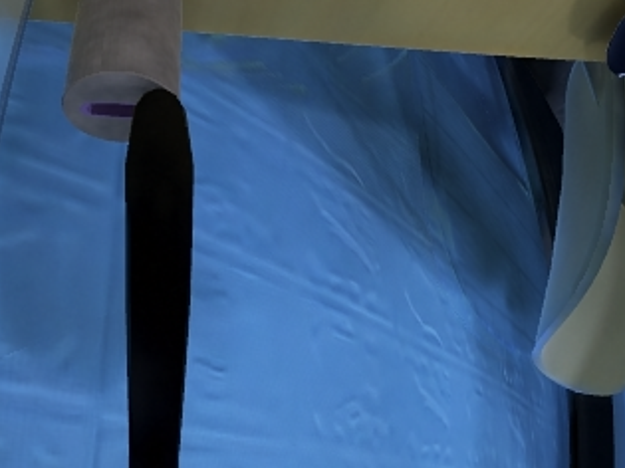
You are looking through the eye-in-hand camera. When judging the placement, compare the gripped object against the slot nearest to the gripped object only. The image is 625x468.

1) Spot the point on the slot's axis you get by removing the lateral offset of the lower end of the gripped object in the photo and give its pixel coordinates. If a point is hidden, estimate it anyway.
(120, 114)

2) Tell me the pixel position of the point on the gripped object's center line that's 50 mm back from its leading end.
(151, 300)

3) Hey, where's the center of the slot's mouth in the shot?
(120, 110)

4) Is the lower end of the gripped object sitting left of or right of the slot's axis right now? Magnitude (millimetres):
right, 8.8 mm

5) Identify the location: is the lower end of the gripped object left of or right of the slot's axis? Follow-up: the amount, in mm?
right, 8.8 mm

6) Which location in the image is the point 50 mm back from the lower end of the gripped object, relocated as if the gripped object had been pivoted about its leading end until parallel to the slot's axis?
(149, 301)

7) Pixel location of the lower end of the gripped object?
(160, 91)

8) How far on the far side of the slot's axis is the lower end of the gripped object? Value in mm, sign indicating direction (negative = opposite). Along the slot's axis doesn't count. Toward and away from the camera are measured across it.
-9.6

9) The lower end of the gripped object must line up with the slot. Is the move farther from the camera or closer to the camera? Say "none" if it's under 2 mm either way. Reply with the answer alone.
farther
